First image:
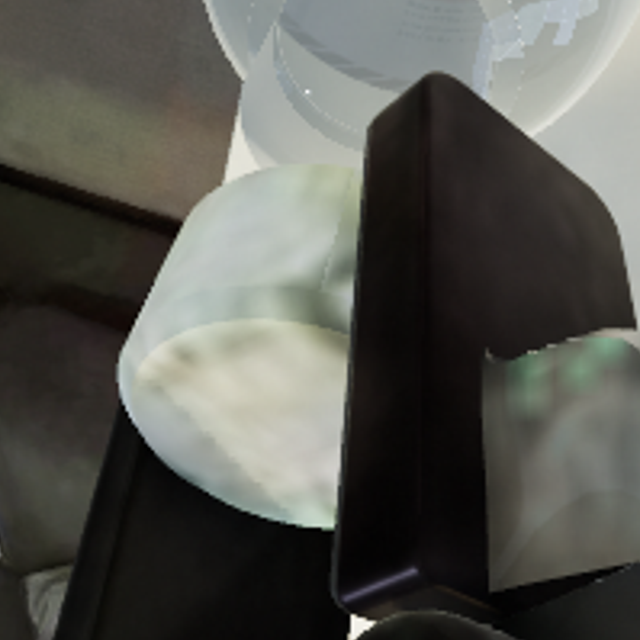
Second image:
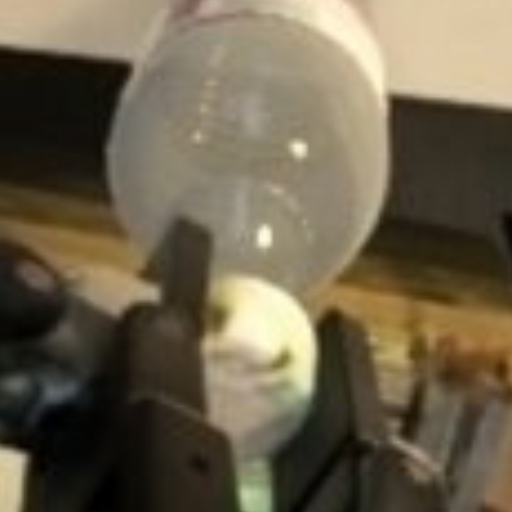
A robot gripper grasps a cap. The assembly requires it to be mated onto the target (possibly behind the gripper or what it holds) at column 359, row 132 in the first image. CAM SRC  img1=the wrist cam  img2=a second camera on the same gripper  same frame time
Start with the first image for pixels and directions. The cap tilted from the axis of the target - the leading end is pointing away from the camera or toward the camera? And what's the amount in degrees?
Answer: 1° away
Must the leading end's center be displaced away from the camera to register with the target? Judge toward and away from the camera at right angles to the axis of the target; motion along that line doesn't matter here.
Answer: No
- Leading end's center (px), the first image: (335, 295)
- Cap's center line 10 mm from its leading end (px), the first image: (310, 391)
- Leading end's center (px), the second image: (233, 345)
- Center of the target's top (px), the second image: (228, 287)
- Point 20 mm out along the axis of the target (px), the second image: (217, 358)
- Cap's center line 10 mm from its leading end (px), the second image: (227, 384)
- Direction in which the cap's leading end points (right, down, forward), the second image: [0.13, -0.36, 0.92]
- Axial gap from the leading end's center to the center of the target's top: 18.9 mm
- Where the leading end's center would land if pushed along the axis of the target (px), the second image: (242, 279)
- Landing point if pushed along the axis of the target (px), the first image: (374, 159)
